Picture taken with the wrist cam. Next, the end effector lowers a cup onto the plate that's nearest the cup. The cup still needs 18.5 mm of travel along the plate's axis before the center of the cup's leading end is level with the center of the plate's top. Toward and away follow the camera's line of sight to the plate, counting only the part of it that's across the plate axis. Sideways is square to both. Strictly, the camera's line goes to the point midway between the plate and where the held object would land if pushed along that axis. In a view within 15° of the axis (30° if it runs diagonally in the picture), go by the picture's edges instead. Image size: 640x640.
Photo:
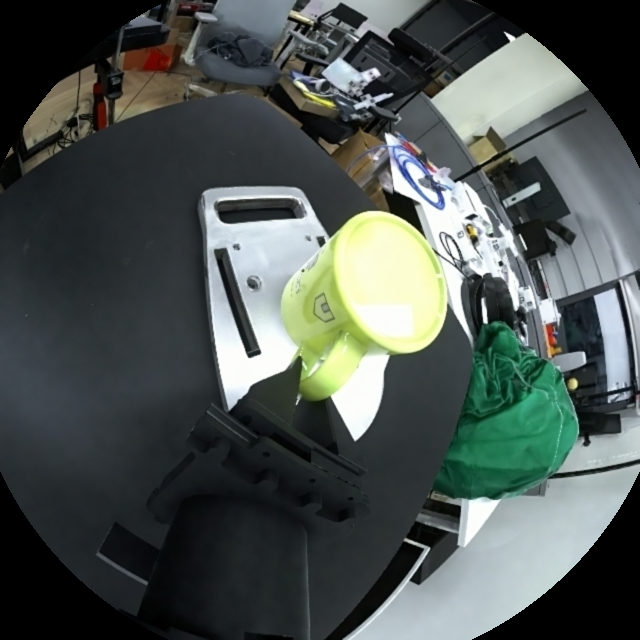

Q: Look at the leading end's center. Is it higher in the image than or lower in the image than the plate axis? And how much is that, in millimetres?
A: Lower, 17 mm

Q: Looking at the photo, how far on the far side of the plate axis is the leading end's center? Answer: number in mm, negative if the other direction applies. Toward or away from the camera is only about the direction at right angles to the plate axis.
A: +11

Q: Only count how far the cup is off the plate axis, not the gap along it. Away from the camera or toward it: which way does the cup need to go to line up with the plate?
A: toward

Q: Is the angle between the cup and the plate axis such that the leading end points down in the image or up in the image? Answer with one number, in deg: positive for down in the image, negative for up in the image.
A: 0

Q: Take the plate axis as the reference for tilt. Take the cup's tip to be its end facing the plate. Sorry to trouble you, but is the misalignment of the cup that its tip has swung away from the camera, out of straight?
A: Yes

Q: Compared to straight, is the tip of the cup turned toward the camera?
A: No
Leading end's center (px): [327, 310]
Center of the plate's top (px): [299, 305]
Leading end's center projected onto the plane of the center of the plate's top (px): [317, 316]
